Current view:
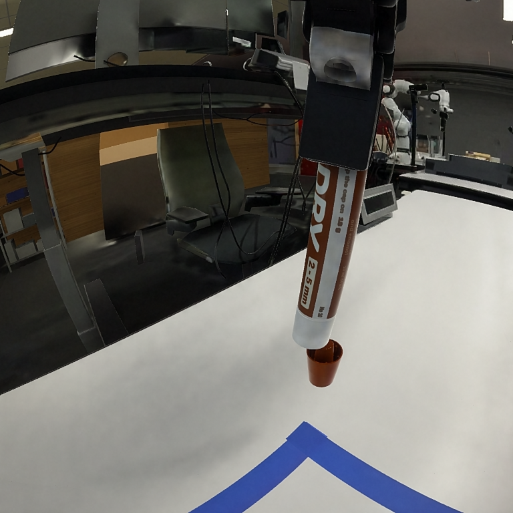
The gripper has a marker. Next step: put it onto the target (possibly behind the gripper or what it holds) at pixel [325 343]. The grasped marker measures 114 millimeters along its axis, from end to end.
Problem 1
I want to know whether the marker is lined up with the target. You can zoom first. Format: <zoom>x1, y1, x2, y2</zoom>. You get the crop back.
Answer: <zoom>250, 280, 370, 400</zoom>
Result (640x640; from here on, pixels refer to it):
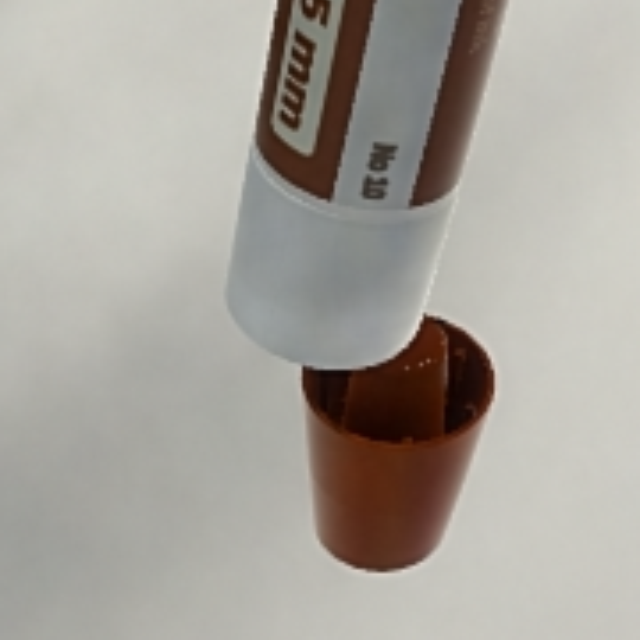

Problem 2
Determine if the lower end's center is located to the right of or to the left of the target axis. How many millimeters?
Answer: left, 8 mm

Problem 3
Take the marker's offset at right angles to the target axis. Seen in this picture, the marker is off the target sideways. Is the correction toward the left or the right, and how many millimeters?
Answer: Toward the right, 8 mm

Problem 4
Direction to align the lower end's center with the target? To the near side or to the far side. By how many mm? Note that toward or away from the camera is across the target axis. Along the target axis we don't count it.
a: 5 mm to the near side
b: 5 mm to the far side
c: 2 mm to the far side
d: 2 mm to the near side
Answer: b

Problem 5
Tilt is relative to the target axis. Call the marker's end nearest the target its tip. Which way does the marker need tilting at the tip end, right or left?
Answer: Right

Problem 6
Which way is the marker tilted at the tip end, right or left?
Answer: Left

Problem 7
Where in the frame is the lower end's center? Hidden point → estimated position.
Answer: (322, 301)

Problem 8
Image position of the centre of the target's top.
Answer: (403, 338)

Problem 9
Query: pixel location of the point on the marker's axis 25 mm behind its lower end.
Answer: (378, 64)

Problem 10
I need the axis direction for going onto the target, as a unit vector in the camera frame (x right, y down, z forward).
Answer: [0.08, 0.91, 0.41]

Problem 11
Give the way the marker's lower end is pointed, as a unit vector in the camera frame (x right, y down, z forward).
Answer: [-0.07, 0.91, 0.42]

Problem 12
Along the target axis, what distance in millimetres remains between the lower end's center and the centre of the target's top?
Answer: 9 mm

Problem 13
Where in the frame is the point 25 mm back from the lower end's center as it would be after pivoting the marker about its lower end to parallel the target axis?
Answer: (332, 65)

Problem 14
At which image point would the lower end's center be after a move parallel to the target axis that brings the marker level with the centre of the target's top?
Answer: (317, 373)

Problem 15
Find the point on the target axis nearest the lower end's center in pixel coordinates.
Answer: (410, 265)

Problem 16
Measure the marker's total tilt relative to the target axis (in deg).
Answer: 9 deg
